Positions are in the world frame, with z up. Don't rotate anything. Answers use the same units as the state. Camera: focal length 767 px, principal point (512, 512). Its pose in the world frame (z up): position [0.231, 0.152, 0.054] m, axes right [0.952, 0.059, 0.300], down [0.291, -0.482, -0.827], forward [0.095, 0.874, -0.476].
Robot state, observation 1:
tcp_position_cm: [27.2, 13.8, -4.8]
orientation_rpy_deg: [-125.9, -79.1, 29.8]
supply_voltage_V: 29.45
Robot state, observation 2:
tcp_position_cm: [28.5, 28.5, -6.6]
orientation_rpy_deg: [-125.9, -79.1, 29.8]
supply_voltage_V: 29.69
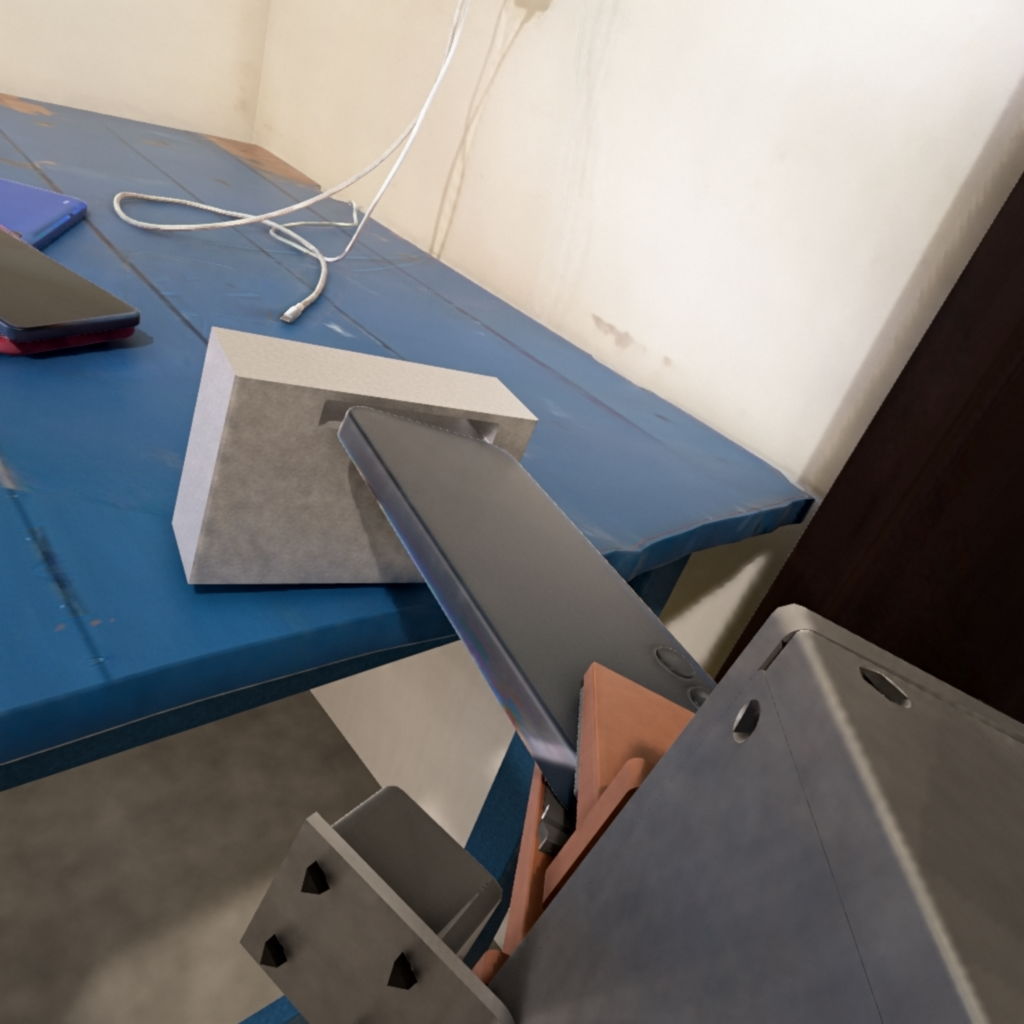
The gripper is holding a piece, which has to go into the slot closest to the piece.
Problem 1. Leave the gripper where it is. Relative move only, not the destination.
[0.0, 0.0, 0.0]
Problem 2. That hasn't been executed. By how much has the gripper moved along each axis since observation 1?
[1.3, 14.7, -1.8]
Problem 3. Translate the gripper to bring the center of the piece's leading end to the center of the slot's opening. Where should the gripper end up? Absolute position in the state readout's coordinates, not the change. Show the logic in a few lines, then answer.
Now at [28.5, 28.5, -6.6]
Move by [-0.5, 0.8, 0.0]
x: 28.5 - 0.5 = 28.0
y: 28.5 + 0.8 = 29.3
z: -6.6 + 0.0 = -6.6
Answer: [28.0, 29.3, -6.6]
